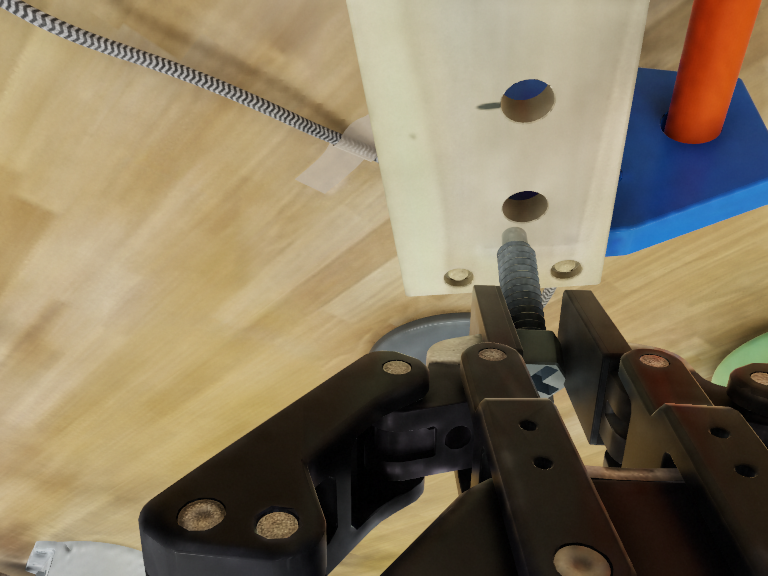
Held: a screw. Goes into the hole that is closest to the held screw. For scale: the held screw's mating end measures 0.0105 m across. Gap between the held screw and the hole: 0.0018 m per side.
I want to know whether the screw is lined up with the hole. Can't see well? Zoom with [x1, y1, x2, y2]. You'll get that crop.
[420, 160, 650, 390]
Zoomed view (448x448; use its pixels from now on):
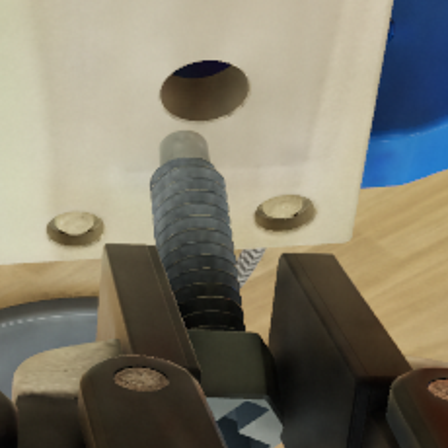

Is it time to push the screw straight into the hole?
Not yet. Tilt the screw's rear end 3° away from the camera, pivoting on its leading end. Move the screw 4 mm right and 4 mm away from the camera. Then guide it straight in.

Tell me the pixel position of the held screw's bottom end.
(182, 145)

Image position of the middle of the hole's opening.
(204, 92)

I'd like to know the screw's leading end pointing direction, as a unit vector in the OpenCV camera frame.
[0.04, -0.76, 0.64]

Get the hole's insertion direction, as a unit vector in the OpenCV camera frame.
[0.03, -0.80, 0.61]

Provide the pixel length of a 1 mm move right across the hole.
6.4

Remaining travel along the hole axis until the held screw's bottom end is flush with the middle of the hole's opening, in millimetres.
14 mm

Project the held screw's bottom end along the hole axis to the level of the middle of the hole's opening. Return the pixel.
(175, 80)

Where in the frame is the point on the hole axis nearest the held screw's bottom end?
(213, 158)
